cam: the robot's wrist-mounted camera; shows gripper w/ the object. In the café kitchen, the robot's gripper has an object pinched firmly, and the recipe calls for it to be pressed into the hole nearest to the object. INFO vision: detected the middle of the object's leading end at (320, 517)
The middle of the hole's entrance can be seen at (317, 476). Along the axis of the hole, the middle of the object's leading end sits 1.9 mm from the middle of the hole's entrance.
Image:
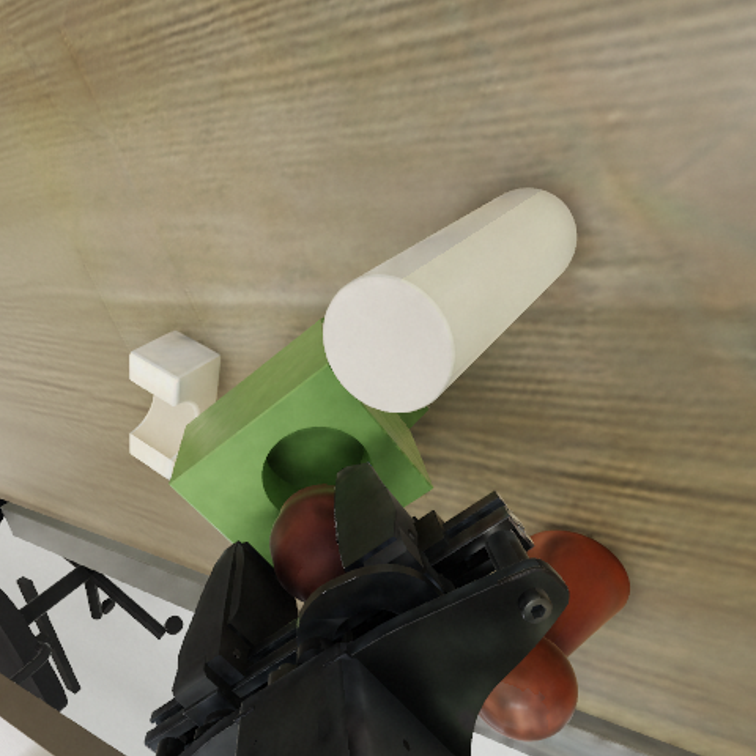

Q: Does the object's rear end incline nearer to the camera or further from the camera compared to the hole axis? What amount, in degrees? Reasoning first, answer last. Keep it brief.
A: Leading end at (320, 517)
20 mm back along its center line: (330, 564)
If it were straight, that would be at (324, 559)
The difference has a component of 5.8 px further from the camera
At about 2.89 px/mm, that's 5.8 / 2.89 = 2.0 mm
Its rear end leans asin(2.0 / 20) = 6° that way, so its leading end points nearer to the camera
=> further, 6 deg
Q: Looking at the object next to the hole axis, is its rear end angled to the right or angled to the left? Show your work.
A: Leading end at (320, 517)
20 mm back along its center line: (330, 564)
If it were straight, that would be at (324, 559)
The difference has a component of 4.9 px to the right
At about 3.63 px/mm, that's 4.9 / 3.63 = 1.3 mm
Its rear end leans asin(1.3 / 20) = 4° that way, so its leading end points to the left
=> right
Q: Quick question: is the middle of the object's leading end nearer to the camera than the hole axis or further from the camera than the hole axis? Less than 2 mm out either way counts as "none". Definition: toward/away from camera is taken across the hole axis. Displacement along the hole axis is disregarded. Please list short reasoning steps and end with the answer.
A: Leading end at (320, 517), hole at (317, 476)
Gap along the axis ≈ 1.9 mm
Pushed straight in, it lands at (319, 514)
Its miss has a component of 37.5 px further from the camera
Scale that way ≈ 2.81 px/mm
Offset = 37.5 / 2.81 = 13.3 mm
=> further
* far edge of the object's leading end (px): (323, 549)
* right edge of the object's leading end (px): (362, 511)
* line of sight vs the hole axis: 31 deg
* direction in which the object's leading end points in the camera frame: [-0.08, -0.55, 0.83]
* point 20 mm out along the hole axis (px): (321, 514)
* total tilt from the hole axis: 7 deg
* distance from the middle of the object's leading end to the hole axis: 13.3 mm
